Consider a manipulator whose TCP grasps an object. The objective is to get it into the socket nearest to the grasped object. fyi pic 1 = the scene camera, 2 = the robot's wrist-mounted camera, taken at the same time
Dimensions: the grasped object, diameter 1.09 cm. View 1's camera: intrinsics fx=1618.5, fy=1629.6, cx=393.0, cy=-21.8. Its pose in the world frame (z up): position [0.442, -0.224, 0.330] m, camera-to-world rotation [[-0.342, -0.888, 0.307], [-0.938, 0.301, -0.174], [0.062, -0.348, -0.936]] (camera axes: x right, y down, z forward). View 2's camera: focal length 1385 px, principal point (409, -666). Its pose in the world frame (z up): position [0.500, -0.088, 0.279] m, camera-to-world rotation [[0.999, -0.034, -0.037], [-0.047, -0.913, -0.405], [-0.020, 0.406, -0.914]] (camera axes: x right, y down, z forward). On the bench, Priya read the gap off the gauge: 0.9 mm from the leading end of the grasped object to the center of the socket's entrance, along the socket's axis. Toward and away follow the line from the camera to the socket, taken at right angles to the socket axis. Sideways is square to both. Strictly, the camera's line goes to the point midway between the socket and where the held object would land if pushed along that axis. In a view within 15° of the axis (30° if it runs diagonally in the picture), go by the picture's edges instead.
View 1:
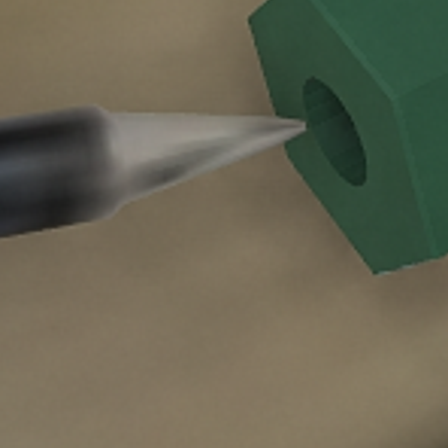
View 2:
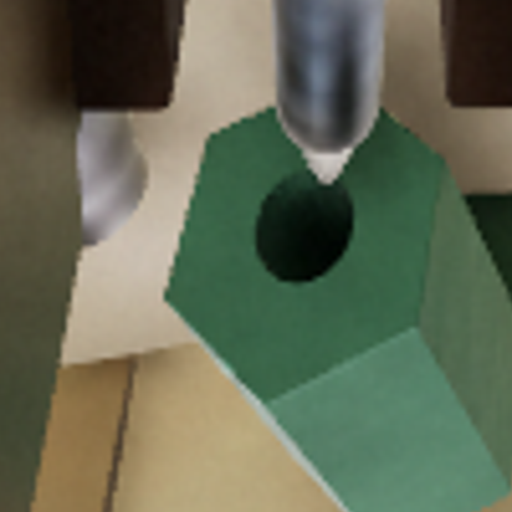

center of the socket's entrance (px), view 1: (334, 132)
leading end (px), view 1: (304, 126)
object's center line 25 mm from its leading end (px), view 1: (53, 168)
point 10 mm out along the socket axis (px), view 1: (245, 176)
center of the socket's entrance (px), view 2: (304, 224)
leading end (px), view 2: (327, 179)
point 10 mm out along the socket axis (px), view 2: (278, 184)
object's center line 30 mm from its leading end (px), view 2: (328, 56)
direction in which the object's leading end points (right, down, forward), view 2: [-0.04, 0.79, 0.61]
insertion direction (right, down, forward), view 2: [0.23, 0.79, 0.56]
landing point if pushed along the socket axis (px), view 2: (329, 183)
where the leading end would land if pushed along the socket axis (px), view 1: (312, 122)
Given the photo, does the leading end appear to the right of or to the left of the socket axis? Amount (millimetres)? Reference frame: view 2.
right, 4.6 mm
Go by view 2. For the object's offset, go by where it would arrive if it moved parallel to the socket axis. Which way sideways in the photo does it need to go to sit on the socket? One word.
left
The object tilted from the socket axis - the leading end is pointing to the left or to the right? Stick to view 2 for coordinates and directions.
left
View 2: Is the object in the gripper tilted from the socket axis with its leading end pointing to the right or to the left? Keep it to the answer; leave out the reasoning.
left
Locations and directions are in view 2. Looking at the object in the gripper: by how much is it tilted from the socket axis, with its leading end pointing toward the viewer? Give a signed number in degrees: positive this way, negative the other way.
-11
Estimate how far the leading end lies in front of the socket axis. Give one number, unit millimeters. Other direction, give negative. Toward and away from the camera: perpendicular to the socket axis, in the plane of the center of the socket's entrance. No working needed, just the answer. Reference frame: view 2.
-1.8
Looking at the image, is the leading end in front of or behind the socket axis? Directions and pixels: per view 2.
behind
